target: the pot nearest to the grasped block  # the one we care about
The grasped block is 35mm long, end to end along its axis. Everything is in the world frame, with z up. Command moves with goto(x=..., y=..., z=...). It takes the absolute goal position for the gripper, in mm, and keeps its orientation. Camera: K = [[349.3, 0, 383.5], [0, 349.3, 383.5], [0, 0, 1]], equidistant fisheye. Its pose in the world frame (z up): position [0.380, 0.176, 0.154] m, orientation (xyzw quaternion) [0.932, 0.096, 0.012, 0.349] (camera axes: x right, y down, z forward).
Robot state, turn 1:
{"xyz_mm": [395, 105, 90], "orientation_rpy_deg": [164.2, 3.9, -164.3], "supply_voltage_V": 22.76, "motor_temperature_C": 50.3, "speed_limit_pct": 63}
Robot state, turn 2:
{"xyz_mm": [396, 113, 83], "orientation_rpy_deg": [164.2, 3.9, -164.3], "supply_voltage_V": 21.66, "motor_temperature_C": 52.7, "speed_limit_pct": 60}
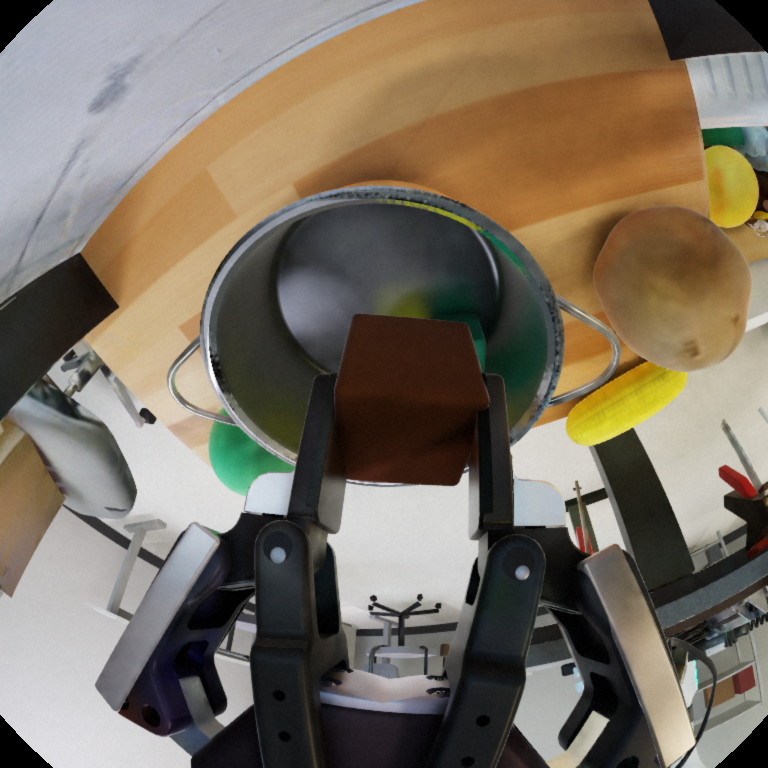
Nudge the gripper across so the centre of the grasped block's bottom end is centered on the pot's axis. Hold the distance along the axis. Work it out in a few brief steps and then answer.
Now at [396, 113, 83]
Move by [-7, -12, 0]
x: 396 - 7 = 389
y: 113 - 12 = 101
z: 83 + 0 = 83
Answer: goto(x=389, y=101, z=83)

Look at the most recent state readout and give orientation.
[164.2, 3.9, -164.3]

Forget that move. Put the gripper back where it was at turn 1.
goto(x=395, y=105, z=90)
